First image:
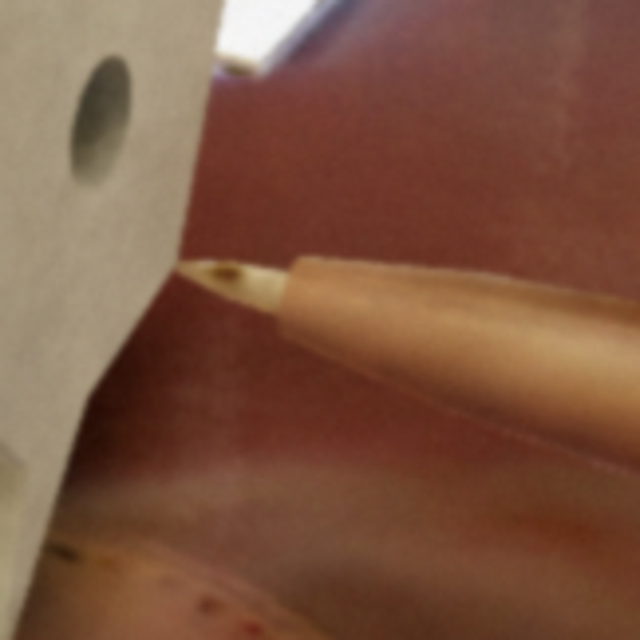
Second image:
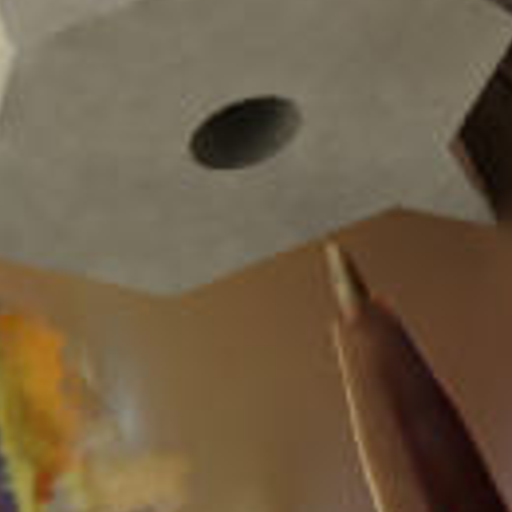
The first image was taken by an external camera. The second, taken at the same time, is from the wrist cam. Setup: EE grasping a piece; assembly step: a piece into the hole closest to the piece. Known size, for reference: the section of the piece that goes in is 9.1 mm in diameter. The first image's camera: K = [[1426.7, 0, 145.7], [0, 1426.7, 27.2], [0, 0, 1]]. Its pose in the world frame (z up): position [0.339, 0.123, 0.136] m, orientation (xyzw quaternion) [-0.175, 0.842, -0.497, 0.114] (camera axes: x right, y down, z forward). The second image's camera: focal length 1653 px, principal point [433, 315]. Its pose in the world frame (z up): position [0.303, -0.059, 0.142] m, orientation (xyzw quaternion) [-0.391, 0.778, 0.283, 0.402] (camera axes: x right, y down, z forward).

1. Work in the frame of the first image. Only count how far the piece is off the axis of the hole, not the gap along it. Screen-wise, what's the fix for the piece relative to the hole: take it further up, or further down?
Take it further up on the screen.

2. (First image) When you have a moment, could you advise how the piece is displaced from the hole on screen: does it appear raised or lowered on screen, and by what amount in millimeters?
Lowered, 8.5 mm
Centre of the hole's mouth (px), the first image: [102, 123]
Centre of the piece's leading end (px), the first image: [177, 266]
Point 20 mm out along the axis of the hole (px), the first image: [370, 185]
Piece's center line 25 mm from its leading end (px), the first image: [540, 362]
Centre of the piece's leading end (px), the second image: [329, 234]
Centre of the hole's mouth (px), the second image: [246, 133]
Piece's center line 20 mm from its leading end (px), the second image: [410, 432]
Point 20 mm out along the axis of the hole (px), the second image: [326, 329]
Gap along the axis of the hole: 8.0 mm
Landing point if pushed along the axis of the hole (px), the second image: [299, 162]
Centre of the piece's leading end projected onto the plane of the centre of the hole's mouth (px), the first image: [75, 239]
